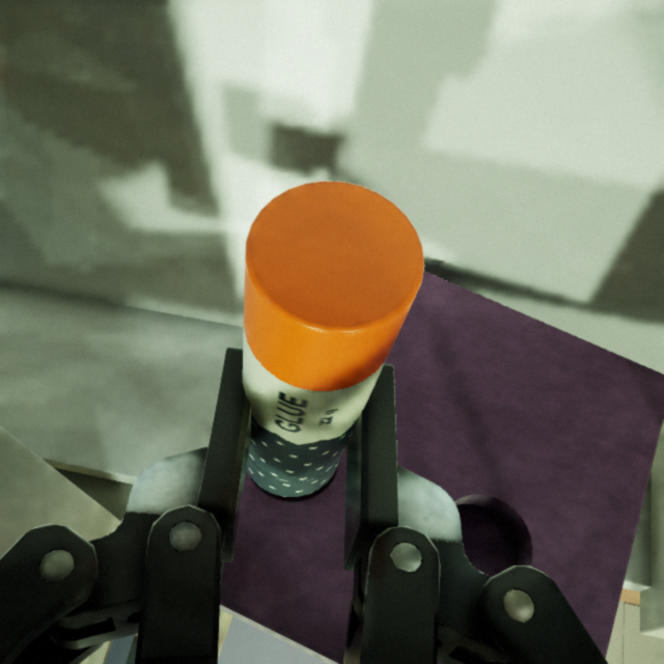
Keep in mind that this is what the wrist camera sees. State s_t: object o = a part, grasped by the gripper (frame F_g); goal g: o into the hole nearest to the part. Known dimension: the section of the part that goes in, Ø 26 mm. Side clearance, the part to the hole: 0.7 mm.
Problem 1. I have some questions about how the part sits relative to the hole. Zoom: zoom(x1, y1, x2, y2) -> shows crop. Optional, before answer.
zoom(150, 300, 500, 650)
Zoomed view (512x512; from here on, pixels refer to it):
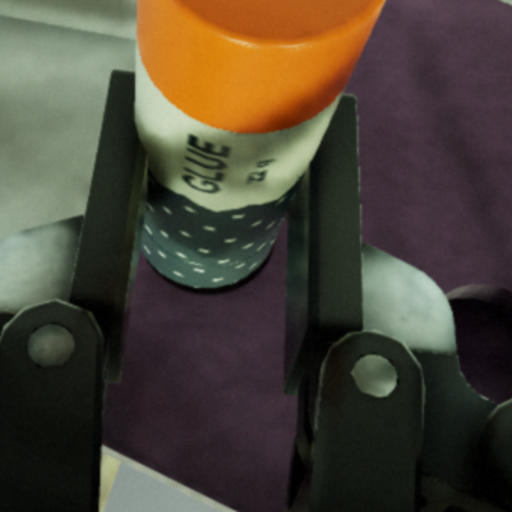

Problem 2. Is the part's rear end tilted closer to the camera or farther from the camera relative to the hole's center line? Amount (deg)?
1 degree farther

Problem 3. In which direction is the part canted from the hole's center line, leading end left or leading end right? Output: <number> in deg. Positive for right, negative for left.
-1

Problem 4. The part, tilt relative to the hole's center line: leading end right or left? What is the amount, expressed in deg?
1 degree left

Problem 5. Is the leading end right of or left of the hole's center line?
Left

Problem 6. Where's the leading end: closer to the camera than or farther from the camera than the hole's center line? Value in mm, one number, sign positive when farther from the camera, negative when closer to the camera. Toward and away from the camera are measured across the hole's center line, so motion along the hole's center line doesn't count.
-3.7

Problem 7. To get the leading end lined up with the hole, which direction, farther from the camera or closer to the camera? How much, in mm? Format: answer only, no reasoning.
3.7 mm farther

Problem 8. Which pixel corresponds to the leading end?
(205, 216)

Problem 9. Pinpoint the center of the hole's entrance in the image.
(208, 224)

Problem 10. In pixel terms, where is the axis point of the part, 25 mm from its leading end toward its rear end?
(214, 168)

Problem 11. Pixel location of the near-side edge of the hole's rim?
(197, 294)

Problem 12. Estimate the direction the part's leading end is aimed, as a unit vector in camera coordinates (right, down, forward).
[-0.11, 0.45, 0.89]

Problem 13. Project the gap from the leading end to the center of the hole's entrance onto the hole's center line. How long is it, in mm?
17.3 mm

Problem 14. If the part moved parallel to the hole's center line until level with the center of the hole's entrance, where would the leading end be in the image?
(201, 242)

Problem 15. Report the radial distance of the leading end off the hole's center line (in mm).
3.8

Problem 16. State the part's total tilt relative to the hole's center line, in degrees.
1
